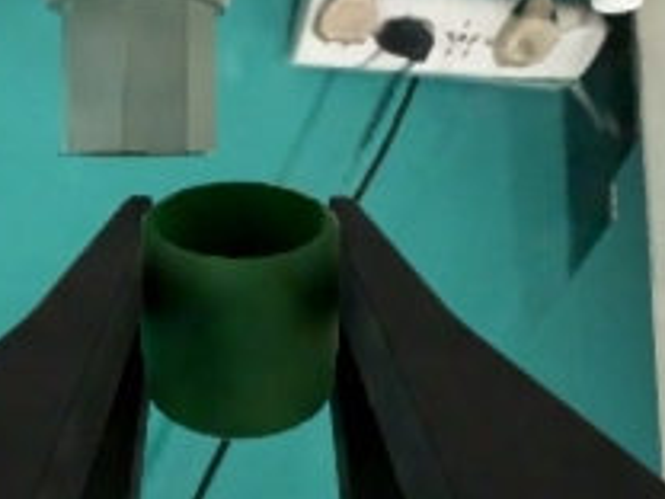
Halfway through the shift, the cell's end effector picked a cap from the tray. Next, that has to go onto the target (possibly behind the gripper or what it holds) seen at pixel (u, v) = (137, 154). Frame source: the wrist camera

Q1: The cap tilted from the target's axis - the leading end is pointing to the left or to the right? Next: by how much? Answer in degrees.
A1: left, 1°
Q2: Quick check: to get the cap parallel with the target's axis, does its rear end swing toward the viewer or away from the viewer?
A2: toward
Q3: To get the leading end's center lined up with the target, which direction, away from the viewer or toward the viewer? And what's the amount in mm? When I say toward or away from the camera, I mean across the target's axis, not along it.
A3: Unclear from this view: somewhere between 6 mm toward and 14 mm away. A closer look or another angle would help.
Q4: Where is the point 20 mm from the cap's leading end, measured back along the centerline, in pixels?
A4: (239, 369)
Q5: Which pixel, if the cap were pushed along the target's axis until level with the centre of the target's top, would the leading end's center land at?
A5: (238, 152)
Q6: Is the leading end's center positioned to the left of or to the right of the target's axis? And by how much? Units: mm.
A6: right, 12 mm
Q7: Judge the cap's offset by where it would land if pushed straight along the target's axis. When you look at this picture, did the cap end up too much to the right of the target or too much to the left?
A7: right
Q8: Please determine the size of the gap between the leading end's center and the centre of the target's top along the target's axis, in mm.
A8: 7 mm
